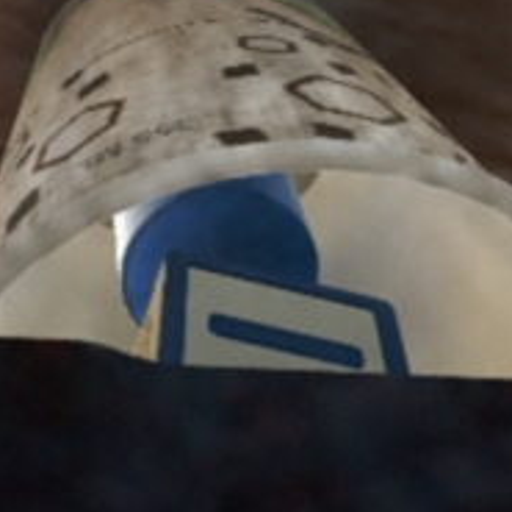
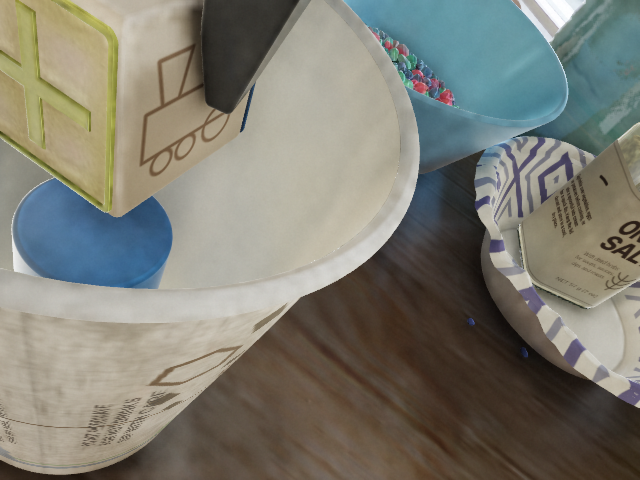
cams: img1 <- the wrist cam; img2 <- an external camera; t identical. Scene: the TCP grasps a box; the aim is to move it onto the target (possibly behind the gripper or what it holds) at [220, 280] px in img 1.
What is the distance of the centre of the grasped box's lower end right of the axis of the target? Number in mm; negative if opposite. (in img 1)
0.5
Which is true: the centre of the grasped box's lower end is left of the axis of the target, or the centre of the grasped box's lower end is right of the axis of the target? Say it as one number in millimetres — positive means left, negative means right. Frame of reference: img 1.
-0.5
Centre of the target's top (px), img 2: (97, 225)
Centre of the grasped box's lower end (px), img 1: (243, 372)
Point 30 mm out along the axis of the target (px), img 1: (247, 409)
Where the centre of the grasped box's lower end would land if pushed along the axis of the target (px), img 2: (103, 219)
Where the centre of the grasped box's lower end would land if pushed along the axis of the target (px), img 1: (221, 269)
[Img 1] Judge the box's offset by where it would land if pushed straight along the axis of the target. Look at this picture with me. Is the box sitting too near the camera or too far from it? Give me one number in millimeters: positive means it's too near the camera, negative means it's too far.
+1.8 mm
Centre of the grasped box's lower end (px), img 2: (117, 128)
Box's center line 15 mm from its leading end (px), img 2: (119, 48)
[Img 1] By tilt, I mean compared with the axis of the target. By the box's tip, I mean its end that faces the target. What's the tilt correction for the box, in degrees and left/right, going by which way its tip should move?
6° left
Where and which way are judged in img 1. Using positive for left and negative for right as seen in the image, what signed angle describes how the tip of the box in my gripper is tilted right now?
-6°
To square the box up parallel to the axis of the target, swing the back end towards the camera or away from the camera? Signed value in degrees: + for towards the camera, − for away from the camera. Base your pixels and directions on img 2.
2
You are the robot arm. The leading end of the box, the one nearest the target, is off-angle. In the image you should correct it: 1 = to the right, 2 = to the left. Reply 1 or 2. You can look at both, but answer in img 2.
2
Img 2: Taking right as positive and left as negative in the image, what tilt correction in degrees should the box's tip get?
-6°
